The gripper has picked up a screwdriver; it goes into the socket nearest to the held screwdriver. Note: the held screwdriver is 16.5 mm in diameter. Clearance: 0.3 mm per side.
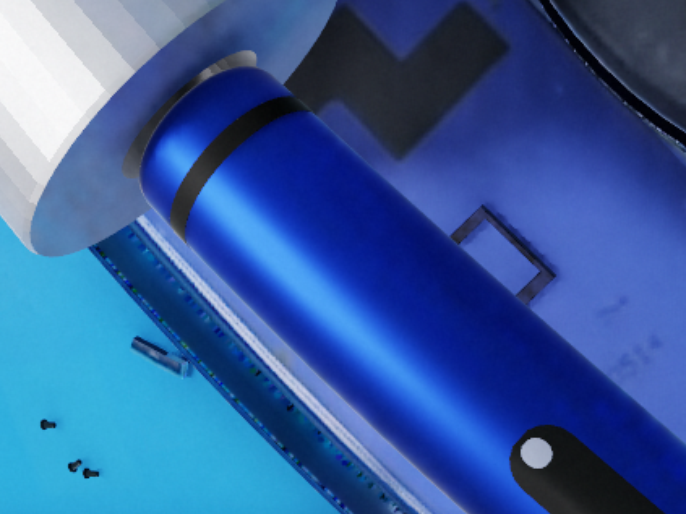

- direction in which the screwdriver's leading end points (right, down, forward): [-0.75, -0.64, 0.16]
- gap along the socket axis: 2 mm
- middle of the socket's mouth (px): [190, 115]
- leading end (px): [198, 127]
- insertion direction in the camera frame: [-0.70, -0.72, -0.03]
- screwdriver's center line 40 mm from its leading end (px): [522, 431]

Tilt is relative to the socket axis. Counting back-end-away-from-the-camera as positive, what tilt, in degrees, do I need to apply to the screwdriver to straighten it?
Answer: 12 degrees

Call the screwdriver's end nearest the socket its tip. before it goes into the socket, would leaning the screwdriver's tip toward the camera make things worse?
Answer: no
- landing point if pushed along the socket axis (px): [183, 110]
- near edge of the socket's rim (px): [172, 95]
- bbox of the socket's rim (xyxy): [121, 50, 256, 178]

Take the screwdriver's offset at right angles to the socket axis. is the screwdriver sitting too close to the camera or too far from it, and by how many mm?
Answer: too close to the camera, 3 mm

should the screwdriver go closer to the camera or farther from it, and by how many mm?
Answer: farther from the camera, 3 mm
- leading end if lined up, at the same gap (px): [205, 131]
